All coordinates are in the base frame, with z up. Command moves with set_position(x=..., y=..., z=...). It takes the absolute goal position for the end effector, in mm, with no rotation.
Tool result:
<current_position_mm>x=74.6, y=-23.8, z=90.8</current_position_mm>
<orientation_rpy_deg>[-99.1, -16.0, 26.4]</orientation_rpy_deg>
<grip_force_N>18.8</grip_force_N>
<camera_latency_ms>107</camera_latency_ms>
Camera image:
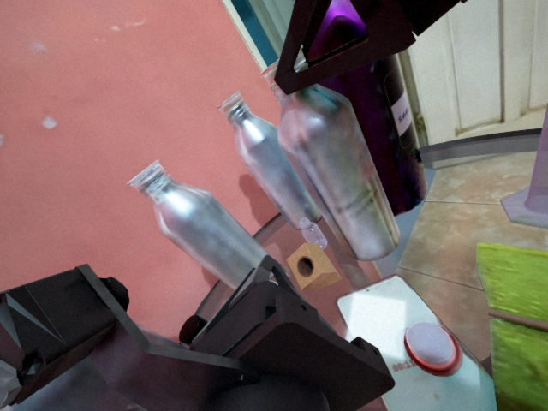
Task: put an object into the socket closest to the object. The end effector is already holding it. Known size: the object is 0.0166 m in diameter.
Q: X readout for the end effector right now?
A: 74.6
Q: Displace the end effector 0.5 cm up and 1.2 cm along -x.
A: set_position(x=62.6, y=-23.8, z=95.8)
